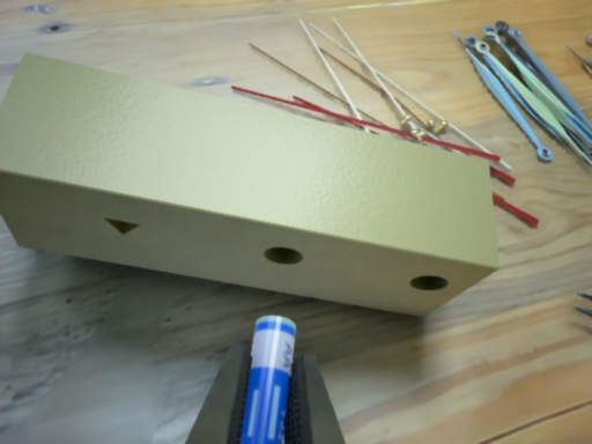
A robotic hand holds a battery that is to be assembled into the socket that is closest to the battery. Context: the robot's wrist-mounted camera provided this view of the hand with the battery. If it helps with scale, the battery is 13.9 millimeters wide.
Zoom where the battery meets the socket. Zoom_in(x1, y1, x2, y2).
zoom_in(140, 164, 420, 444)
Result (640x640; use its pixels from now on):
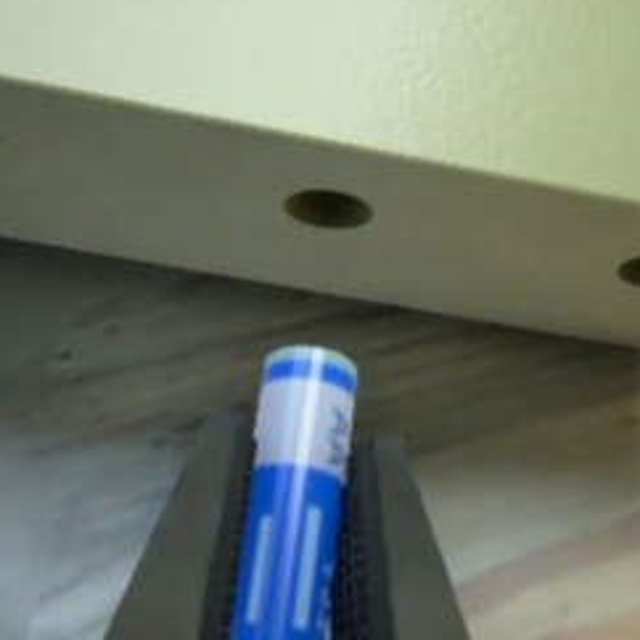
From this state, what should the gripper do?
Tilt the battery's rear end 5° further from the camera, pivoting on its leading end. Then push it straight in.
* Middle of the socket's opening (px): [328, 210]
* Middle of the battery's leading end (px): [312, 363]
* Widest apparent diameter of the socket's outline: 91 px
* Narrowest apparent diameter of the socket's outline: 38 px
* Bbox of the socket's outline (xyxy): [283, 189, 373, 228]
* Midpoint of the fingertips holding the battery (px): [293, 504]
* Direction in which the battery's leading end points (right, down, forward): [0.11, -0.82, 0.56]
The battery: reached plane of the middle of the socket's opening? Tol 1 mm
No
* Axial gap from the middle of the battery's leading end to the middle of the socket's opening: 26.0 mm
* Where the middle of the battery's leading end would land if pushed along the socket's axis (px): [329, 209]
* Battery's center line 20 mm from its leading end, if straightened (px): [296, 496]
